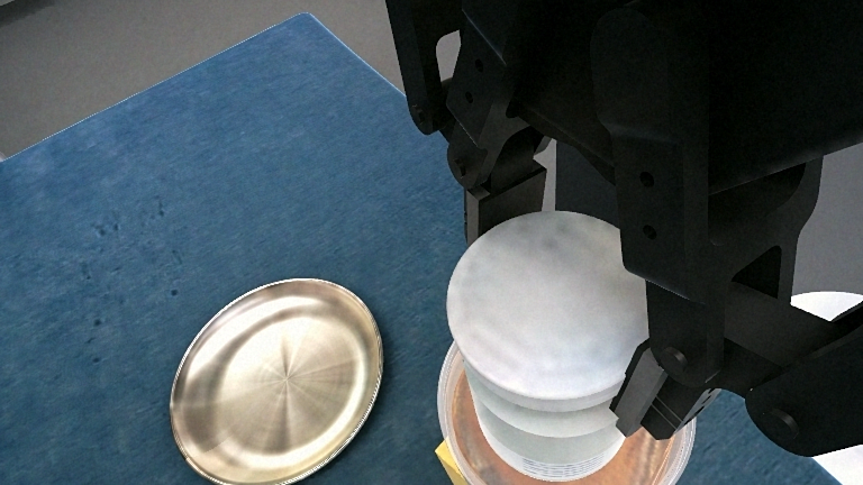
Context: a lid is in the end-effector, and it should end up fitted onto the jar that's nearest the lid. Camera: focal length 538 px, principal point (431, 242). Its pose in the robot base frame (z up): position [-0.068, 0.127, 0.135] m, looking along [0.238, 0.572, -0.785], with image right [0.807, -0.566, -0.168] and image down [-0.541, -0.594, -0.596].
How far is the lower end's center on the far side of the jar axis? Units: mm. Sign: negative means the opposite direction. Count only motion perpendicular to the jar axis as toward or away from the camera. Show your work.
Lower end at (551, 312), jar at (552, 345)
Gap along the axis ≈ 7.2 mm
Pushed straight on, it lands at (551, 325)
Its miss has a component of 19.3 px farther from the camera
Scale that way ≈ 3.37 px/mm
Offset = 19.3 / 3.37 = 5.7 mm
Final answer: 5.7
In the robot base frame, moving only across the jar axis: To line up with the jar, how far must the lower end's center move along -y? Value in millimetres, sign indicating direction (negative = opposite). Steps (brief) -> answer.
Move right ≈ 0.3 mm, along [0.73, -0.69, 0.00]
Move farther from the camera ≈ -5.7 mm, along [0.69, 0.73, 0.00]
y: 0.3 × -0.69 + -5.7 × 0.73 = -4.4 mm
Final answer: 4.4
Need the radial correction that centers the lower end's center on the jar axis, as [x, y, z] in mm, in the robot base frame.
[-3.7, -4.4, 0.0]
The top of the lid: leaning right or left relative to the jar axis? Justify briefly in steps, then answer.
Lower end at (551, 312)
10 mm back along its center line: (549, 293)
If it were straight, that would be at (551, 292)
The difference has a component of 2.2 px left
At about 4.17 px/mm, that's 2.2 / 4.17 = 0.5 mm
Its top leans asin(0.5 / 10) = 3° that way, so its lower end points right
Final answer: left
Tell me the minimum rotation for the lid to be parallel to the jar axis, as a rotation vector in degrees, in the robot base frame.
[0, 4, 0]
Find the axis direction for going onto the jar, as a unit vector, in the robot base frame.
[0.00, 0.00, -1.00]
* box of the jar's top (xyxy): [462, 269, 649, 436]
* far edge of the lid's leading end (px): (552, 230)
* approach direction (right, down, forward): [0.17, 0.60, 0.79]
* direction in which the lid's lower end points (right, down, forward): [0.23, 0.56, 0.80]
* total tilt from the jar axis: 4°
